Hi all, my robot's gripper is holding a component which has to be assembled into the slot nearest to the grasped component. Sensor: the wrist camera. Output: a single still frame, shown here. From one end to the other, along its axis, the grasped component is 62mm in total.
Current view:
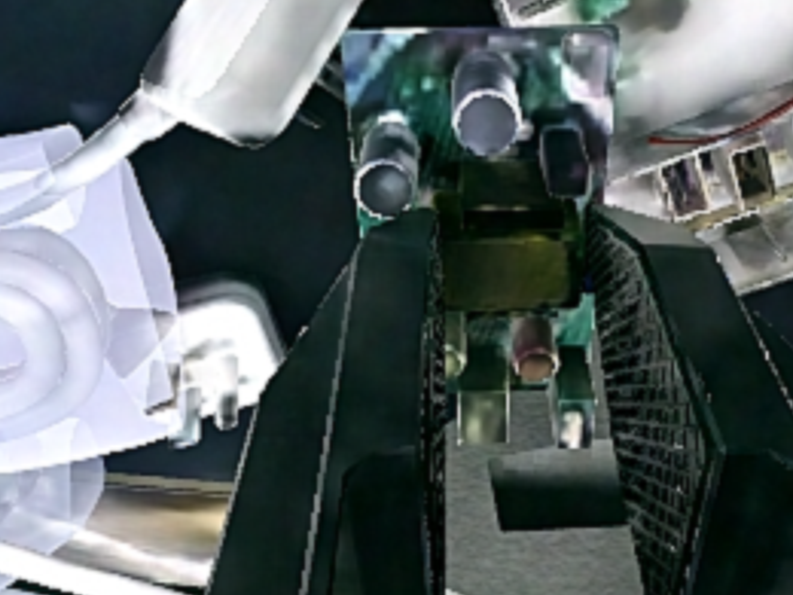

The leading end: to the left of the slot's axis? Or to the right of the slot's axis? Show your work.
Leading end at (483, 418), slot at (603, 482)
Gap along the axis ≈ 16.1 mm
Pushed straight in, it lands at (492, 486)
Its miss has a component of 110.5 px left
Scale that way ≈ 5.9 px/mm
Offset = 110.5 / 5.9 = 18.7 mm
Answer: Left
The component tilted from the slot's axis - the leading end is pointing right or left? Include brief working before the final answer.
Leading end at (483, 418)
50 mm back along its center line: (483, 136)
If it were straight, that would be at (441, 136)
The difference has a component of 41.9 px right
At about 7.89 px/mm, that's 41.9 / 7.89 = 5.3 mm
Its tail end leans asin(5.3 / 50) = 6° that way, so its leading end points left
Answer: Left
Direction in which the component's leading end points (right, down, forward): [0.01, 0.85, 0.53]
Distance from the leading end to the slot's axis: 18.7 mm
